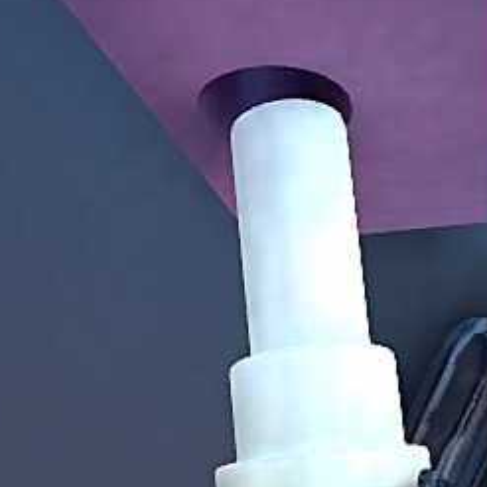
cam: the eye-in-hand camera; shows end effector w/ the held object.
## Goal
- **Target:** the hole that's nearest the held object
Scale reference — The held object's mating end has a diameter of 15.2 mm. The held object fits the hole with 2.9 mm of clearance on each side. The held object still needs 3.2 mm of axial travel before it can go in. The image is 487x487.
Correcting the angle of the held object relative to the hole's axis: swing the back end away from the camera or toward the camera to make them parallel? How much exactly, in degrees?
Toward, 2°
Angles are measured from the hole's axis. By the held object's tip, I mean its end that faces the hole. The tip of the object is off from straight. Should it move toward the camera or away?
away
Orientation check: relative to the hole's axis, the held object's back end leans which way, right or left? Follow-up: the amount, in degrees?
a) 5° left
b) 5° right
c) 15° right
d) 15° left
b
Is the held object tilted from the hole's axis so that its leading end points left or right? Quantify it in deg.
Left, 5°
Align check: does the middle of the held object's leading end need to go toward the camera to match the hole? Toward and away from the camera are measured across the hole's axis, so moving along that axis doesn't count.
No
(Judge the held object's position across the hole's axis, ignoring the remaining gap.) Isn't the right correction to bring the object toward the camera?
No
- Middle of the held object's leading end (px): [287, 125]
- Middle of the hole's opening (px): [274, 112]
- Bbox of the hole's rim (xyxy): [196, 65, 351, 150]
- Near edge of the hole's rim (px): [273, 64]
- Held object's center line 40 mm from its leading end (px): [318, 424]
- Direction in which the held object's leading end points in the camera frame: [-0.11, -0.99, 0.12]
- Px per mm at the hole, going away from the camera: 4.0
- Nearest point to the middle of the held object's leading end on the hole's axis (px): [275, 134]
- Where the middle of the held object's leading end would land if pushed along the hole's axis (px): [287, 103]
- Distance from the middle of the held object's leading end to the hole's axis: 2.7 mm
